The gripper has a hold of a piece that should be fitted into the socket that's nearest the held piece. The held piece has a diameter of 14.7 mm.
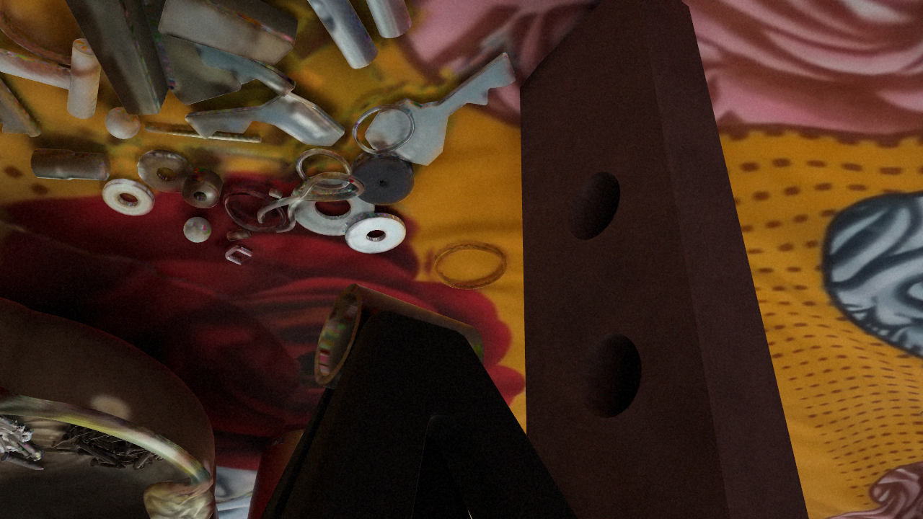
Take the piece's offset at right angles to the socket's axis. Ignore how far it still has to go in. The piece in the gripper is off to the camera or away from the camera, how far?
To the camera, 3 mm.
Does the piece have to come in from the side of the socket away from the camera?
No
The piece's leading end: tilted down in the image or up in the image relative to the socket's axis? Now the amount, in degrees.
3° down
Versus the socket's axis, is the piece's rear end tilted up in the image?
Yes
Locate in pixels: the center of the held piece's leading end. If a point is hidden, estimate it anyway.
(455, 371)
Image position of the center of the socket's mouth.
(608, 374)
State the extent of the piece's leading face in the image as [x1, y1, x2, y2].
[430, 325, 483, 419]
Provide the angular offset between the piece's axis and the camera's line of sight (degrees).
60
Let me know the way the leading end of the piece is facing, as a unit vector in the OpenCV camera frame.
[0.82, 0.35, 0.45]
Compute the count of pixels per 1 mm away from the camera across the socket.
3.9
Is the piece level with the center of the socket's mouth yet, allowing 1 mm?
No
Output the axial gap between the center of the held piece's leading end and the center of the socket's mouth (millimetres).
34
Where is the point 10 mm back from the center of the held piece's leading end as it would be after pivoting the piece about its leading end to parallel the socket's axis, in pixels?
(398, 357)
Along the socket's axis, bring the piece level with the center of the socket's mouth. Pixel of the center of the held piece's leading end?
(613, 409)
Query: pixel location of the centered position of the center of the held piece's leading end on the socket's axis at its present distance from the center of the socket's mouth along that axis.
(455, 331)
